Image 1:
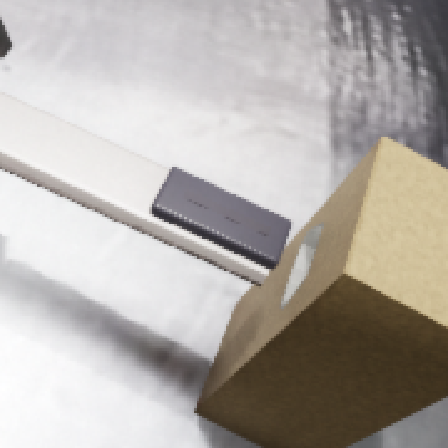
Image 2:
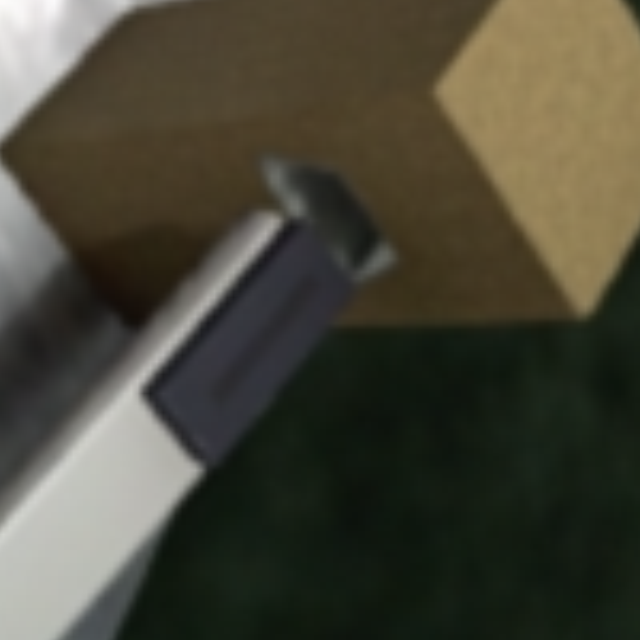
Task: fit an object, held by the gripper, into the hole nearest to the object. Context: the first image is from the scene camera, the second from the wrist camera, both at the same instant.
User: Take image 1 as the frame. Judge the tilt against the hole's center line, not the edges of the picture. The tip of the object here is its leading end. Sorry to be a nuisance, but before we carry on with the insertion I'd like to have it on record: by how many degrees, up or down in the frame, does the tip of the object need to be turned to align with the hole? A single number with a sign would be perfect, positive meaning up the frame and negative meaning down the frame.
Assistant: -3°
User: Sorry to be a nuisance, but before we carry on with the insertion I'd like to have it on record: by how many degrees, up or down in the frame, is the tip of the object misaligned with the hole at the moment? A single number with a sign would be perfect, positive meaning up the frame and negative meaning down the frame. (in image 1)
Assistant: +3°
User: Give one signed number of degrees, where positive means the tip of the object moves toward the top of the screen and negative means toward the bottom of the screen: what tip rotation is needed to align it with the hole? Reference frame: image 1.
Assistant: -3
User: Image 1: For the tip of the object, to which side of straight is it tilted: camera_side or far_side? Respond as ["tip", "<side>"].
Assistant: ["tip", "camera_side"]
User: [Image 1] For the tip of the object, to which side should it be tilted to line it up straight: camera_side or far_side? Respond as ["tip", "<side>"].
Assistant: ["tip", "far_side"]
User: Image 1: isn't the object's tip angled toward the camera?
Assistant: yes
